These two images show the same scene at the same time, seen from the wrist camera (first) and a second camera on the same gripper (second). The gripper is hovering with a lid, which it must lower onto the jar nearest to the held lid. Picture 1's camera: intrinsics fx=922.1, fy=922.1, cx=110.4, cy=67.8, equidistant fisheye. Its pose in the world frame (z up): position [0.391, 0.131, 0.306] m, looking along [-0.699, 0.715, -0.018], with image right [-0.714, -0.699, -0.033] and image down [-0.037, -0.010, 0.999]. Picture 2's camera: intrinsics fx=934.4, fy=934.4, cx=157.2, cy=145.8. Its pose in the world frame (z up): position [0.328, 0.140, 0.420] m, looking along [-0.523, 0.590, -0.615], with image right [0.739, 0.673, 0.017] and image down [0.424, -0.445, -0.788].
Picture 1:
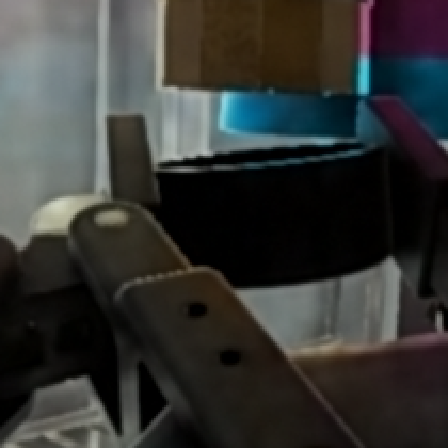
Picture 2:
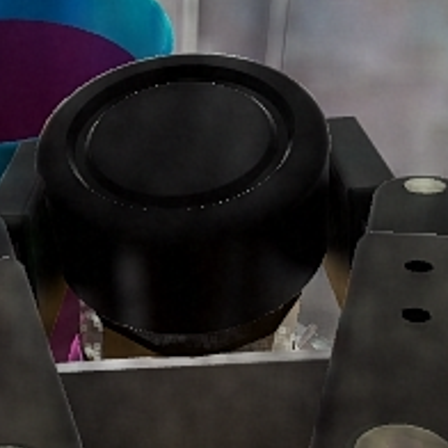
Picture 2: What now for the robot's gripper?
Tilt the lid's tail end 7° to the right and 2° away from the viewer, pivoting on its leading end. Shift the lid 2.1 mm away from the viewer. Then slide it straight on.
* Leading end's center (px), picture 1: (263,155)
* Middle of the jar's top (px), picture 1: (262,92)
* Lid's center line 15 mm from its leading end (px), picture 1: (270,239)
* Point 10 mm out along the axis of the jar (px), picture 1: (260,148)
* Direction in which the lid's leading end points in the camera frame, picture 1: [-0.09, -0.99, 0.04]
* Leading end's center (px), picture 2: (191,227)
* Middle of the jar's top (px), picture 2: (189,267)
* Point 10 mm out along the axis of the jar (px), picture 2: (191,223)
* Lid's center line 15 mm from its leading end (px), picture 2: (182,156)
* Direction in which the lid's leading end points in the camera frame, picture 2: [0.11, 0.77, 0.63]
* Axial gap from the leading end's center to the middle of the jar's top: 11.0 mm
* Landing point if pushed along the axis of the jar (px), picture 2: (188,276)
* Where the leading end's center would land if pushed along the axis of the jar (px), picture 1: (265,92)
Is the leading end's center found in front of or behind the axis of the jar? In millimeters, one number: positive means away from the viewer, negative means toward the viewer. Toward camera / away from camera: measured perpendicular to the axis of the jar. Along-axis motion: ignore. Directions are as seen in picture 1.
-2.1
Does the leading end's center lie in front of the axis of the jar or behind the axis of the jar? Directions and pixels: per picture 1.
In front
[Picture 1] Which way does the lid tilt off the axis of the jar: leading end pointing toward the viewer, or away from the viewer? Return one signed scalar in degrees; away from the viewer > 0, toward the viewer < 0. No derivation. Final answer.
0
